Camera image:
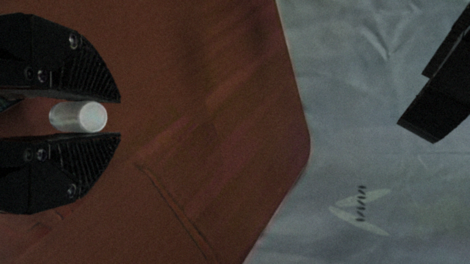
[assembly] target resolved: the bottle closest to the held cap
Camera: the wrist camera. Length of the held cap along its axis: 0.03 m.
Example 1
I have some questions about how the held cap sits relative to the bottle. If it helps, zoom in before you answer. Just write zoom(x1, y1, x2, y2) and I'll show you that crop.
zoom(0, 40, 140, 180)
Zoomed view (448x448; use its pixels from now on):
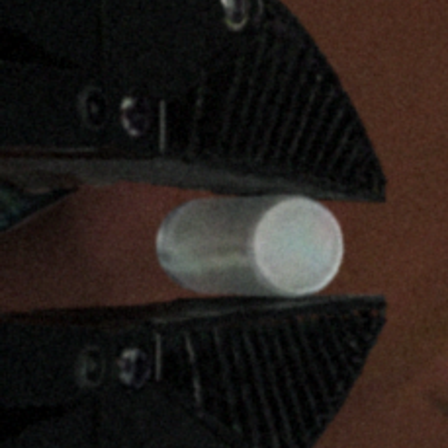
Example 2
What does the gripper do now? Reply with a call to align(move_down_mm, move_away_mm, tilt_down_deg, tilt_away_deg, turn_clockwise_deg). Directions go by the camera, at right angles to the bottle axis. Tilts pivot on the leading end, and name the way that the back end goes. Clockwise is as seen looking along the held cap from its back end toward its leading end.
align(-17.0, -4.9, 0, 3, 0)
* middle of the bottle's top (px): [98, 152]
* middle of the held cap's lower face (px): [206, 245]
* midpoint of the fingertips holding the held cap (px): [314, 247]
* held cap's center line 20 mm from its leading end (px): [266, 246]
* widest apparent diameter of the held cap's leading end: 96 px
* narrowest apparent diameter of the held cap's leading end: 94 px
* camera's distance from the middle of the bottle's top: 23.3 cm
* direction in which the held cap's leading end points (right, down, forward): [-0.78, -0.03, 0.63]
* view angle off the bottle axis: 24°
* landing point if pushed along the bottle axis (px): [137, 245]
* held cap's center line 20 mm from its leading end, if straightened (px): [271, 245]
